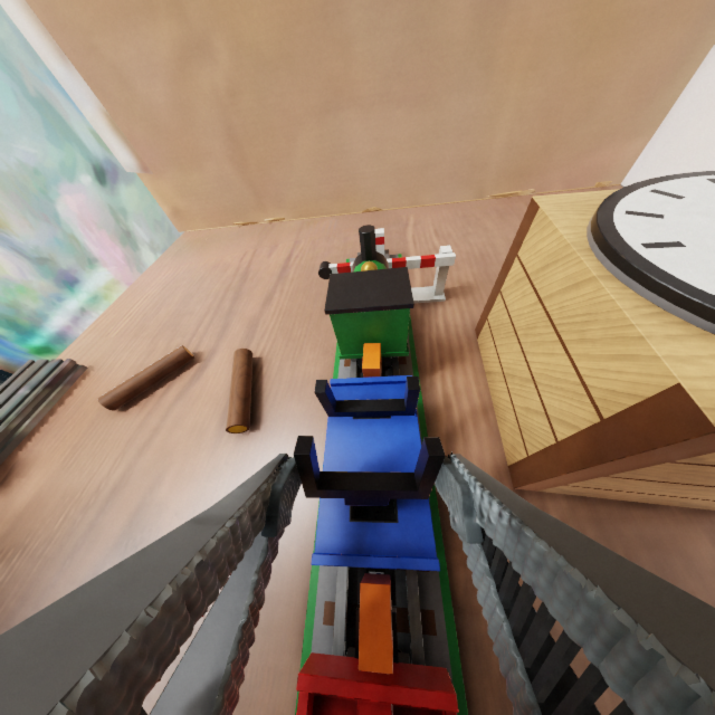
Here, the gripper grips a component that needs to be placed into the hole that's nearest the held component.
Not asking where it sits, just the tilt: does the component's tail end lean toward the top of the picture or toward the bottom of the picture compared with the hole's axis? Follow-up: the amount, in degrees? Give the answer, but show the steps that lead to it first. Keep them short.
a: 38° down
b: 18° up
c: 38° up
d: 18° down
Leading end at (366, 498)
30 mm back along its center line: (367, 464)
If it were straight, that would be at (359, 491)
The difference has a component of 27.5 px toward the top of the picture
At about 2.9 px/mm, that's 27.5 / 2.9 = 9.5 mm
Its tail end leans asin(9.5 / 30) = 18° that way, so its leading end points toward the bottom of the picture
=> b

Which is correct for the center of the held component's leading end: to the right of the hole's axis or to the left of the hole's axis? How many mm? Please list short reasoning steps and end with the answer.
Leading end at (366, 498), hole at (373, 507)
Gap along the axis ≈ 10.0 mm
Pushed straight in, it lands at (367, 500)
Its miss has a component of 5.1 px to the left
Scale that way ≈ 1.97 px/mm
Offset = 5.1 / 1.97 = 2.6 mm
=> left, 2.6 mm

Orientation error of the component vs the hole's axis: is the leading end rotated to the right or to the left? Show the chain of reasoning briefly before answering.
Leading end at (366, 498)
30 mm back along its center line: (367, 464)
If it were straight, that would be at (359, 491)
The difference has a component of 8.8 px to the right
At about 2.58 px/mm, that's 8.8 / 2.58 = 3.4 mm
Its tail end leans asin(3.4 / 30) = 7° that way, so its leading end points to the left
=> left

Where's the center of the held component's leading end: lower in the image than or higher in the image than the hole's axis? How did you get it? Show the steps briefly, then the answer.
Leading end at (366, 498), hole at (373, 507)
Gap along the axis ≈ 10.0 mm
Pushed straight in, it lands at (367, 500)
Its miss has a component of 7.7 px toward the top of the picture
Scale that way ≈ 2.34 px/mm
Offset = 7.7 / 2.34 = 3.3 mm
=> higher

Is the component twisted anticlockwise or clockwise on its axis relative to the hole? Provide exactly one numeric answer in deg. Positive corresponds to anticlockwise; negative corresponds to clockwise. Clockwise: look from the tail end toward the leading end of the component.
2
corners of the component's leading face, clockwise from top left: (346, 489), (385, 490), (387, 507), (345, 506)
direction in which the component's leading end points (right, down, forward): [0.00, 0.81, 0.58]
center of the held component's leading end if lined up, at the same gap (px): (371, 506)
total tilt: 20°
